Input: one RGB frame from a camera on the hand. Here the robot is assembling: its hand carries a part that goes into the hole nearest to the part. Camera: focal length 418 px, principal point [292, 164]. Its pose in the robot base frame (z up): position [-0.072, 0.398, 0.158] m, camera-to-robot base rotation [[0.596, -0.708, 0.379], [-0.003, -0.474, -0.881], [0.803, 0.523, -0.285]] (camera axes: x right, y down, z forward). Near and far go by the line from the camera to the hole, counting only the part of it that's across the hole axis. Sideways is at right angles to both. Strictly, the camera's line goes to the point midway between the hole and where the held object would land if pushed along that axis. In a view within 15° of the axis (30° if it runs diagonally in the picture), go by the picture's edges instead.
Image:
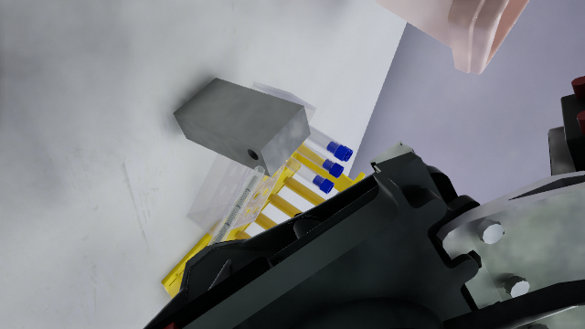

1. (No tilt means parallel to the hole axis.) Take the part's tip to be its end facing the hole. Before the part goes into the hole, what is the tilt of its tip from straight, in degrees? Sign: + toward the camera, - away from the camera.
-19°
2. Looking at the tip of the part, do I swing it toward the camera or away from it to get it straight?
Toward
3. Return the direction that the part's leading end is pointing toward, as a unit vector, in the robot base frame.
[0.91, -0.32, -0.27]
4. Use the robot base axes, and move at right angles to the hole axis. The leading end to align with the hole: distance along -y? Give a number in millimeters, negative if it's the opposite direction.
-3
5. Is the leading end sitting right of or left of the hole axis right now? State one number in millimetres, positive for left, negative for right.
-9
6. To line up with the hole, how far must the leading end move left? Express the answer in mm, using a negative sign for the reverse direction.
9
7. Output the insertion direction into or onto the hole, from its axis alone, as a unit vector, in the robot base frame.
[1.00, -0.09, 0.00]
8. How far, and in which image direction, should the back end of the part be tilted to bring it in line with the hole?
9° to the left
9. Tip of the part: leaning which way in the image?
Left
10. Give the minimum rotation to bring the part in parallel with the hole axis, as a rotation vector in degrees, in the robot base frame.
[-1, -16, 14]
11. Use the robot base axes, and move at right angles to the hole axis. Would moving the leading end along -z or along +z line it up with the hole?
-z
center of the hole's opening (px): [252, 154]
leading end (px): [260, 168]
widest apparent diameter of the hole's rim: 14 px
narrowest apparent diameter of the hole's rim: 6 px
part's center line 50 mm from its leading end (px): [222, 233]
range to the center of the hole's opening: 24.3 cm
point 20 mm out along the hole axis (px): [229, 178]
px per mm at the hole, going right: 1.7
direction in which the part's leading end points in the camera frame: [0.33, -0.63, 0.71]
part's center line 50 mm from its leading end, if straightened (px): [200, 232]
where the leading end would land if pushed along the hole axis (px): [264, 165]
